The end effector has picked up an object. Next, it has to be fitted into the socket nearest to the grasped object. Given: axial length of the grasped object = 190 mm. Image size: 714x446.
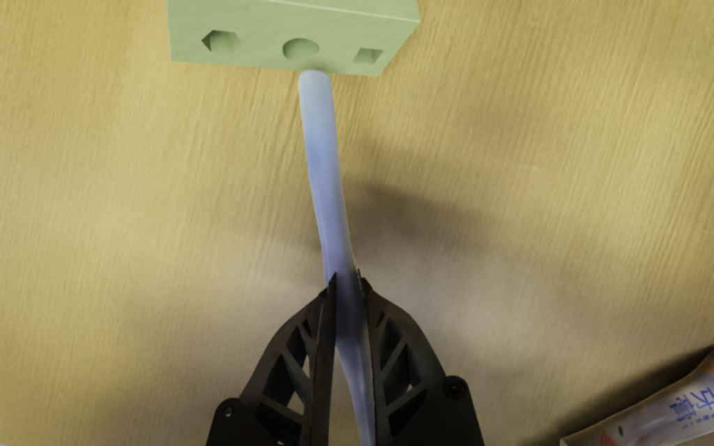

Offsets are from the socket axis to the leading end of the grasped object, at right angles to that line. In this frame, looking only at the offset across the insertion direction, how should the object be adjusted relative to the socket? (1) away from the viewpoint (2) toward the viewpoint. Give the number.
1

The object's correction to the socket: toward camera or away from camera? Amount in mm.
Away from camera, 5.7 mm.

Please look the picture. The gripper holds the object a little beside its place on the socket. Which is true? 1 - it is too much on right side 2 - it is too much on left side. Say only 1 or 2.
1

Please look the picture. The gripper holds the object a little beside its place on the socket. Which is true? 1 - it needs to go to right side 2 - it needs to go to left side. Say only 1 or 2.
2
